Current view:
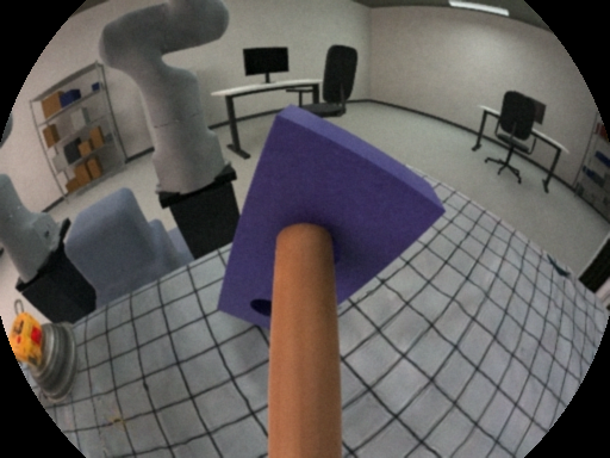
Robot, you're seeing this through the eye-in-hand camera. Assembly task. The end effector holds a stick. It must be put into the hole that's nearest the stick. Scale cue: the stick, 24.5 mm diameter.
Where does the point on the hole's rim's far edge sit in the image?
[308, 269]
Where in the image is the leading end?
[304, 239]
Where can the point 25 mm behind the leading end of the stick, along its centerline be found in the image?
[304, 292]
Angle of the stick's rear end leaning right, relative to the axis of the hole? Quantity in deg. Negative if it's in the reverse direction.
+10.3
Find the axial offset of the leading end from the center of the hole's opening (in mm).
3.3 mm
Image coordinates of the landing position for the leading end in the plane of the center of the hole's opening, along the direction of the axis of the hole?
[305, 234]
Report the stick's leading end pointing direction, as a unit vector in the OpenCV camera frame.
[0.00, -0.80, 0.60]
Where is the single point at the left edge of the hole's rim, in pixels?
[283, 245]
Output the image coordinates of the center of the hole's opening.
[312, 251]
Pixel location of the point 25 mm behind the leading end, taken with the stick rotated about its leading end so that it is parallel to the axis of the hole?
[293, 285]
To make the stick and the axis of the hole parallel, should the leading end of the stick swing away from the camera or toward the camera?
away
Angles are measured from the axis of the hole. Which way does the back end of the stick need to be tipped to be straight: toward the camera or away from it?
The back end needs to be tipped toward the camera.
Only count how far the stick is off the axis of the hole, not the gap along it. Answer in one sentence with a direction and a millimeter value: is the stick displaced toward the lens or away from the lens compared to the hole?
It is displaced 10.7 mm toward the lens.
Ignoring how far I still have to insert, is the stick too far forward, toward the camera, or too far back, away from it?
It's too far forward.
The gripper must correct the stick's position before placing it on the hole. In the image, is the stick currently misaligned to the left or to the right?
To the left
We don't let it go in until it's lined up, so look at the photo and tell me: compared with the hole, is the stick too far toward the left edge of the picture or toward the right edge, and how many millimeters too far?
Toward the left edge, 4.9 mm
